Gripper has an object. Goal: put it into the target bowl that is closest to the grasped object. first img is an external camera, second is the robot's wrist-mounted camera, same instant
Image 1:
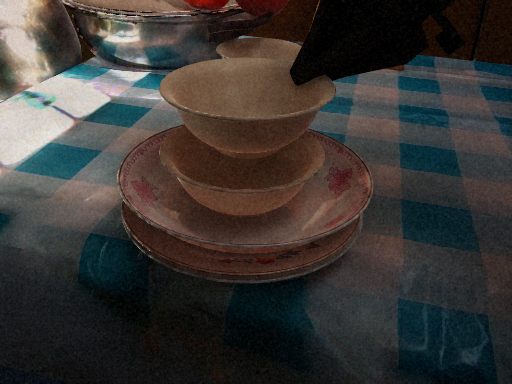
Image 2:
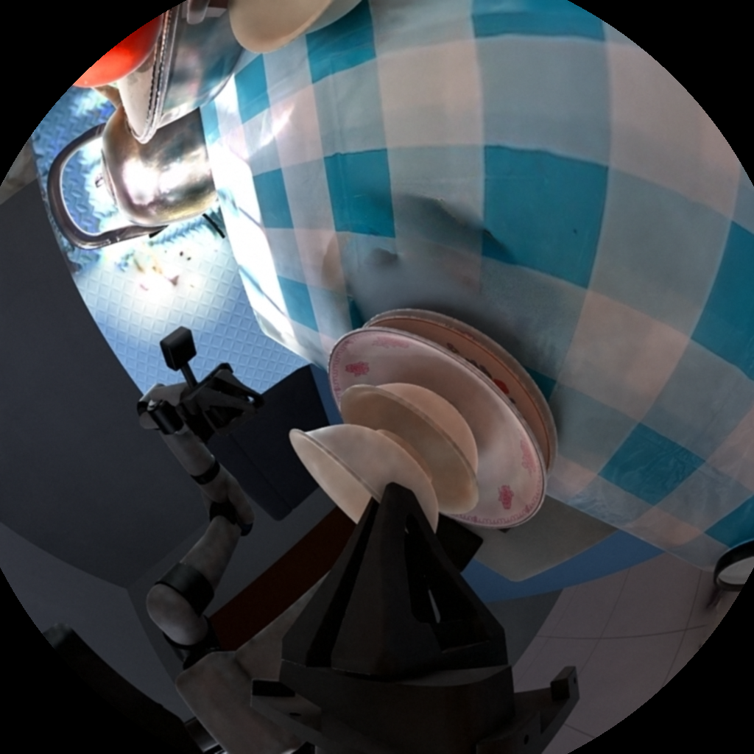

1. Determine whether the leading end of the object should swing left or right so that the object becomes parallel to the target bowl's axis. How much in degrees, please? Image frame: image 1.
Left, 1 degree

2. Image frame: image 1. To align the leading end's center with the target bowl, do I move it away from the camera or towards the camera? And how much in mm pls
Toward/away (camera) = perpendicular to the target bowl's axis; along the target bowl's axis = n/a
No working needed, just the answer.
Towards, 3.5 mm

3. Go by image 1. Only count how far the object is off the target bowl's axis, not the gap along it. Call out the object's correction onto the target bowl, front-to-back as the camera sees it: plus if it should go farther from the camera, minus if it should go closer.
-3.5 mm
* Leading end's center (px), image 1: (247, 142)
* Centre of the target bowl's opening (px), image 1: (243, 148)
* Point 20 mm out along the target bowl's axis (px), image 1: (244, 122)
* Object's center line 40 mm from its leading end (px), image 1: (247, 88)
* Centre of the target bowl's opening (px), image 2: (402, 457)
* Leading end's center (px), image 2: (401, 458)
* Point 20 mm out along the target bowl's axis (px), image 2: (382, 478)
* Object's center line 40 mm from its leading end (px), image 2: (357, 502)
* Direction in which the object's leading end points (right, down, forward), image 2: [0.68, -0.55, 0.49]
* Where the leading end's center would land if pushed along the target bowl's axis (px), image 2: (404, 455)
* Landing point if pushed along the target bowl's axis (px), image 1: (247, 146)

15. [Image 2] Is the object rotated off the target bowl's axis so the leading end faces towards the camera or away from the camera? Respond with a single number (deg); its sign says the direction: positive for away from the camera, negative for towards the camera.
-1
